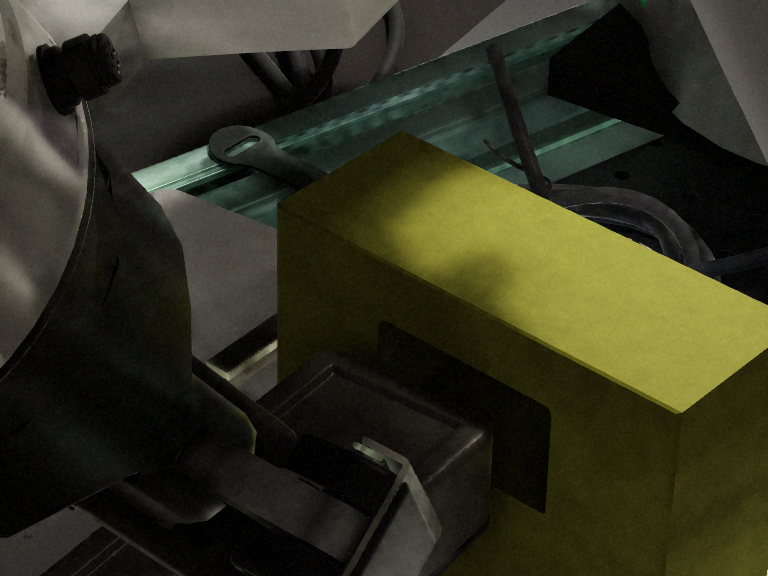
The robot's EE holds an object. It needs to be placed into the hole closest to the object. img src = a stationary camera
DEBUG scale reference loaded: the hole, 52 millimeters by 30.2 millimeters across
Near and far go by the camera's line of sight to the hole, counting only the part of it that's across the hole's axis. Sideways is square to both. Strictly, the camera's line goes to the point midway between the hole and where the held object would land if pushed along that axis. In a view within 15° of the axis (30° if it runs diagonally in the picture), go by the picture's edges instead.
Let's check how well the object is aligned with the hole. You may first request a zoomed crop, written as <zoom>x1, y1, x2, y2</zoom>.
<zoom>250, 206, 620, 576</zoom>
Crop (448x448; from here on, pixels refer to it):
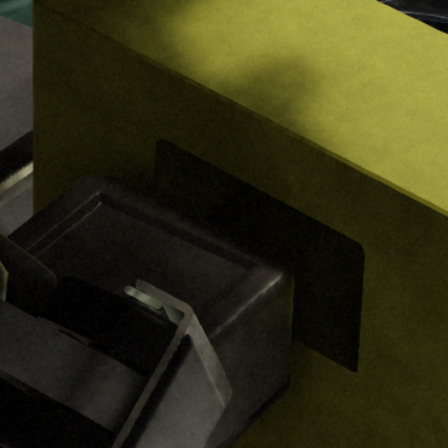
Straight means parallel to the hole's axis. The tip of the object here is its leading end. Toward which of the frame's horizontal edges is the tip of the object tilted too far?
Toward the top edge
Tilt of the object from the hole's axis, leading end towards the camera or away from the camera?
away
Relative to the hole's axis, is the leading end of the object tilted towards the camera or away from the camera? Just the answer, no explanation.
away
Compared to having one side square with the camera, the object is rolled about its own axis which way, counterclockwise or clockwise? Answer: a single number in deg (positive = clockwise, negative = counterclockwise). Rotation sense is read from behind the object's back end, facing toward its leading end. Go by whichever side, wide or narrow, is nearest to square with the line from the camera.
-35
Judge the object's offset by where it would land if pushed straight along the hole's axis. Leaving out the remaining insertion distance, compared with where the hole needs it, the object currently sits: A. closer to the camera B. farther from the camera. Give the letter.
B
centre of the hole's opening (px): (253,252)
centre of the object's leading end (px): (197,267)
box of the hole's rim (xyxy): [149, 132, 366, 374]
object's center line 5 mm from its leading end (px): (182,280)
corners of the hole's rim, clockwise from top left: (152,132), (366,246), (357,374), (149,258)
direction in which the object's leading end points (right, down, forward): [0.59, -0.48, 0.65]
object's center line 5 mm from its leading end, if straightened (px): (180,279)
